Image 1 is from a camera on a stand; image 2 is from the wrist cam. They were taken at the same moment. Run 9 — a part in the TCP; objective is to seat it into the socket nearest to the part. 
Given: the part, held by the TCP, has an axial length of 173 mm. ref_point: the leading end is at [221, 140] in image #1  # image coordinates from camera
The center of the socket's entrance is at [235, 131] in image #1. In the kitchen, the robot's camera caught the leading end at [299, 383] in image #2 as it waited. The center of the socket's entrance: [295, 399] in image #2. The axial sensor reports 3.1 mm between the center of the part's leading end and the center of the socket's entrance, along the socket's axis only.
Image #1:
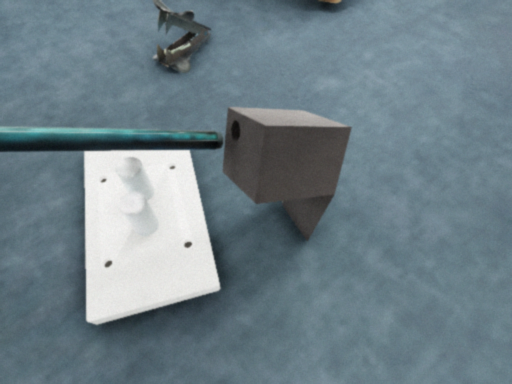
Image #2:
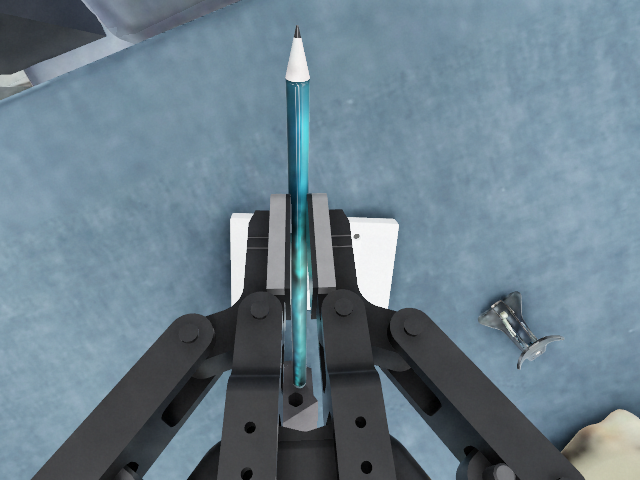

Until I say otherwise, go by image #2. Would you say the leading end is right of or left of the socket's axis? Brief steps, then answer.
Leading end at [299, 383], socket at [295, 399]
Gap along the axis ≈ 3.1 mm
Pushed straight in, it lands at [299, 386]
Its miss has a component of 3.9 px right
Scale that way ≈ 1.91 px/mm
Offset = 3.9 / 1.91 = 2.0 mm
=> right
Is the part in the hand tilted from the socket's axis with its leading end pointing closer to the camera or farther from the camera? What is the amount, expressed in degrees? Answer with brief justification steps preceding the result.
If it were straight, the part would be seen about 32° from end-on
It's seen about 31° from end-on
Its back end leans 32 - 31 = 1° closer to the camera, so its leading end points farther from the camera
=> farther, 1 deg
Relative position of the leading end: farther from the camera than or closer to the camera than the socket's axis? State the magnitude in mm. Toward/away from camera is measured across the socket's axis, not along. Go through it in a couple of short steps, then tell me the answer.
Image #2: leading end at [299, 383], socket at [295, 399]
Image #1: leading end at [221, 140], socket at [235, 131]
Let g be the gap along the axis, d the offset away from image #2's camera, and s the offset to the right in image #2
s ≈ 2.1 mm
In image #2 it looks 7.9 mm out along the axis: 0.51 g + 0.86 d - 0.01 s = 7.9
In image #1 it looks 5.7 mm out along the axis: 0.91 g + 0.31 d + 0.29 s = 5.7
Solving: g = 3.1 mm, d = 7.4 mm
=> farther, 7.4 mm
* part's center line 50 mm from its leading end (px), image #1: [73, 139]
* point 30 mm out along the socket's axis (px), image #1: [152, 130]
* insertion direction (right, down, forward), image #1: [0.88, -0.09, 0.47]
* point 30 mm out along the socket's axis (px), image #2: [295, 365]
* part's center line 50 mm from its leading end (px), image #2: [299, 322]
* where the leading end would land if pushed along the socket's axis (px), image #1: [228, 140]
